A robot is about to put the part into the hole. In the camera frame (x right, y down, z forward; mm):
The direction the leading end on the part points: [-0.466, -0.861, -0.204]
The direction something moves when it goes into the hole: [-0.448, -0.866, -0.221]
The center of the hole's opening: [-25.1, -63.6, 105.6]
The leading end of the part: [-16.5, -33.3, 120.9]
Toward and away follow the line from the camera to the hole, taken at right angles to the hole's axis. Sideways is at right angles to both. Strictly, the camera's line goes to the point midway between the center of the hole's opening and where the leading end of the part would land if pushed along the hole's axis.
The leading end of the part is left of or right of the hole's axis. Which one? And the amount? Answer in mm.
left, 6.5 mm
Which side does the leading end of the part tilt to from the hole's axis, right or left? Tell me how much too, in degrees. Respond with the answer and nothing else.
left, 1.1 degrees
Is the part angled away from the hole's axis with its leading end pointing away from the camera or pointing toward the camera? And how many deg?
away, 0.9 degrees
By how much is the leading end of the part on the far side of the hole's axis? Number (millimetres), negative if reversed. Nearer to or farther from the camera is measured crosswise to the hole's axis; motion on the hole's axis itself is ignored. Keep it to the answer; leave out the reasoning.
7.8
